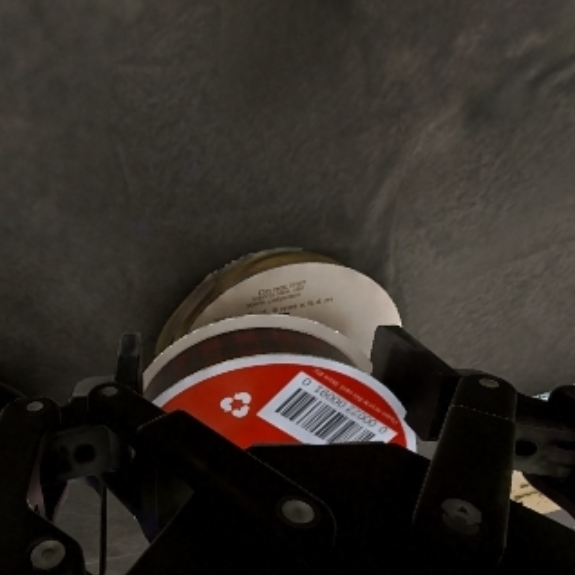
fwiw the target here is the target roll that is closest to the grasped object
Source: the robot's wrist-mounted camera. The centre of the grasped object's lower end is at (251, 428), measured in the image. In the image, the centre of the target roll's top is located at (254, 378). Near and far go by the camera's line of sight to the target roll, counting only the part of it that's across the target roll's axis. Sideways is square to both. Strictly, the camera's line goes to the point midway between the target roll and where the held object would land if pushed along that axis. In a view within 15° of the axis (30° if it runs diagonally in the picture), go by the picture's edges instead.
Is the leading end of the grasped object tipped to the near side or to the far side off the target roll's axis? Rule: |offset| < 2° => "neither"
far side

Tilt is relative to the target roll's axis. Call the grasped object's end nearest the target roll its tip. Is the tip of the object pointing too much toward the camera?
No
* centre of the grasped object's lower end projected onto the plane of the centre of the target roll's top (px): (236, 389)

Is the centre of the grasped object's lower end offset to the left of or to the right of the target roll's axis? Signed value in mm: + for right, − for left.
-8.7

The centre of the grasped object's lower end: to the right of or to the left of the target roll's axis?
left

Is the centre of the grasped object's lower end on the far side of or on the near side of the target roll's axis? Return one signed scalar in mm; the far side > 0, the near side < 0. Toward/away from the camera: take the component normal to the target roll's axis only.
2.5

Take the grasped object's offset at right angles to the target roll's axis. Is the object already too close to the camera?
No

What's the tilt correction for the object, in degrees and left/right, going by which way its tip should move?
3.6° left

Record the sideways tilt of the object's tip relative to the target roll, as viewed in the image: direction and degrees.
Right, 3.6°
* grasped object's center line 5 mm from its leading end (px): (254, 436)
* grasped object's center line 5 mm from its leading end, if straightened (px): (255, 437)
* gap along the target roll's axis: 24.0 mm
